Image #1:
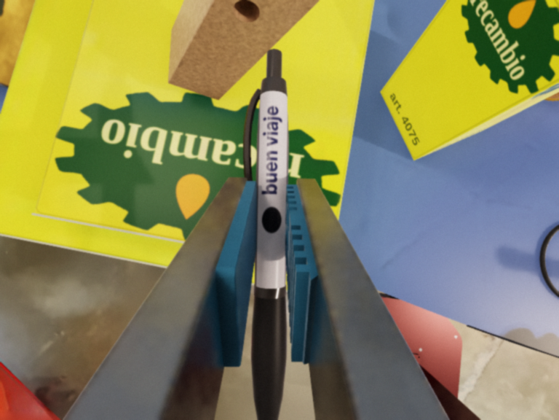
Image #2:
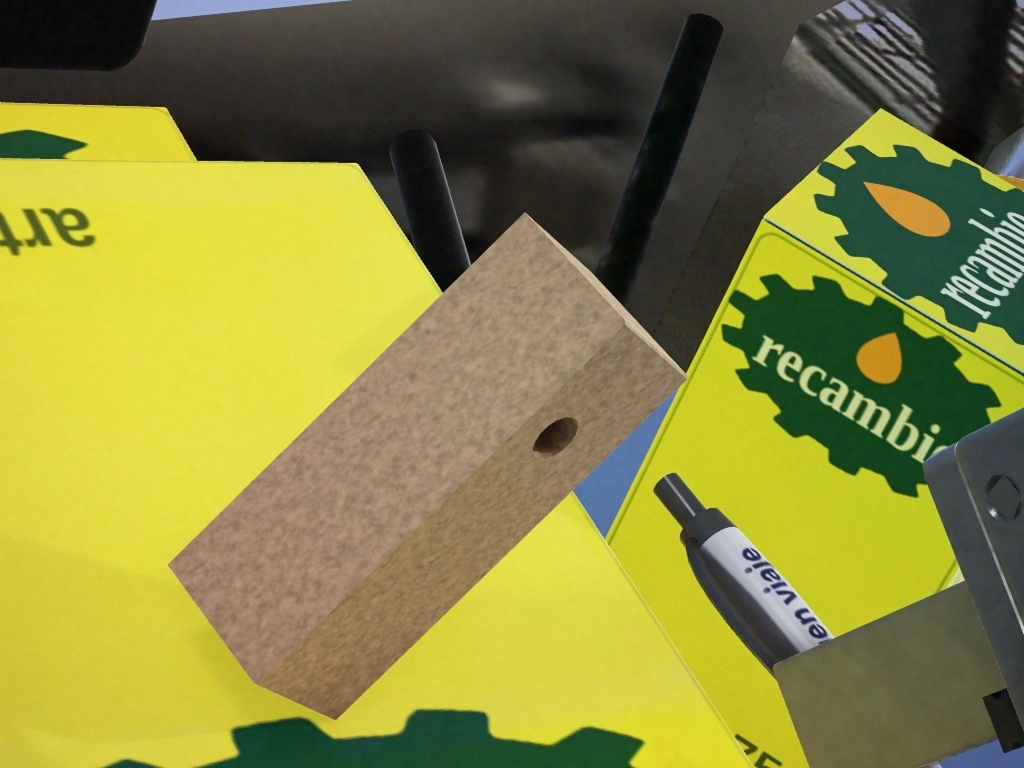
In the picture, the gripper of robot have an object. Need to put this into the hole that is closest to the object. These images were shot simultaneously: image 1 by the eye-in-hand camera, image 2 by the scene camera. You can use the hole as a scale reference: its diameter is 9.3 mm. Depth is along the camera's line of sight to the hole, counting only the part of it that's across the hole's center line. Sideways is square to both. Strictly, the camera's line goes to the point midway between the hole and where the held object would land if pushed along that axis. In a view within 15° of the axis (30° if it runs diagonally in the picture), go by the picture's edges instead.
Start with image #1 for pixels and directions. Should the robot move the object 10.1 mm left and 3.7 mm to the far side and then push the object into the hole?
Not yet. Tilt the object's rear end 3 deg to the near side, pivoting on its leading end. Then make that move, and guide it straight in.
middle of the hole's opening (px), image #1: [246, 11]
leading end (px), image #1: [274, 53]
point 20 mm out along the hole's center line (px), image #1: [244, 65]
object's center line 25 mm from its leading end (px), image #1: [273, 127]
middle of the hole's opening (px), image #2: [555, 438]
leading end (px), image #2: [665, 483]
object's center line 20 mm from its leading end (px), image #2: [734, 567]
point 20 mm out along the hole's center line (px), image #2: [623, 515]
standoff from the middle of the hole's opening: 17.5 mm
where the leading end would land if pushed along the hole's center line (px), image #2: [605, 416]
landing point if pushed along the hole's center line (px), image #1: [275, 5]
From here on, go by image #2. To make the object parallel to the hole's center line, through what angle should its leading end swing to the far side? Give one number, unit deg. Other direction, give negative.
2
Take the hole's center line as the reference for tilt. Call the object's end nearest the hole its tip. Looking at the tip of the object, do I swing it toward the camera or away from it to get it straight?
Away
